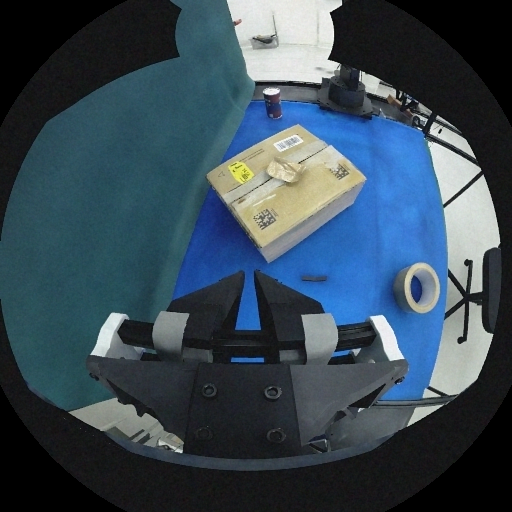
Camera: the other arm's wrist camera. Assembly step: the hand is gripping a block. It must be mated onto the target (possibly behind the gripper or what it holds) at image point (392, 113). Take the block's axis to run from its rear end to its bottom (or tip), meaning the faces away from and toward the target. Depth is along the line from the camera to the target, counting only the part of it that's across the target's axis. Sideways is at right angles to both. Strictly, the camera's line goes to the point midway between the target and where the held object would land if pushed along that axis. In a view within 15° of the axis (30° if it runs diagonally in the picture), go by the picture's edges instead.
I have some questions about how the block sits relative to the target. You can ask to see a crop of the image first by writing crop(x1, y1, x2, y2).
crop(320, 70, 450, 200)
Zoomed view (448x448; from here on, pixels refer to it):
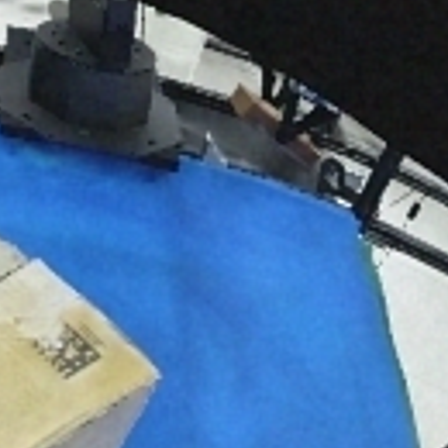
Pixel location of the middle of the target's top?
(248, 150)
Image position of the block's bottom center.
(269, 135)
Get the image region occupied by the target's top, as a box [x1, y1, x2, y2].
[149, 92, 347, 221]
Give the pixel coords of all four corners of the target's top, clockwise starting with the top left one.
(149, 92), (313, 144), (347, 221), (166, 160)
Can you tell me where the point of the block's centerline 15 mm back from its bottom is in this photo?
(276, 126)
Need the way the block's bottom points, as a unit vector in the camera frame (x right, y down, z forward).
[-0.22, 0.29, 0.93]
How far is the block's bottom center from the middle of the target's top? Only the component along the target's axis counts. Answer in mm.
Unclear at this size: about 0 to 90 mm. A closer look would settle it.
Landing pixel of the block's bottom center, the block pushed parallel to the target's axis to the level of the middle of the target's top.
(260, 156)
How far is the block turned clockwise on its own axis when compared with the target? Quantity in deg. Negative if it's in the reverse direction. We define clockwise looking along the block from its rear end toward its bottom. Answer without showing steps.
1
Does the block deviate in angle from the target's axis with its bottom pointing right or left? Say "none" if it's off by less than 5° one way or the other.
left
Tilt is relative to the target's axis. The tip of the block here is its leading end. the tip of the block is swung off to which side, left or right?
left
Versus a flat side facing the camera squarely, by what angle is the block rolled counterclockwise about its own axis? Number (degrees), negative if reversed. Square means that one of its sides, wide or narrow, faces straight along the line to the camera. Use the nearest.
27
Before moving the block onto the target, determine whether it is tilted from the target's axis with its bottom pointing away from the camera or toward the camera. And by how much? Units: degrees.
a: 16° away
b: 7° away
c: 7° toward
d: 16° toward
d
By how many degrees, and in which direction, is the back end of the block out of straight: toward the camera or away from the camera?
16°, away from the camera
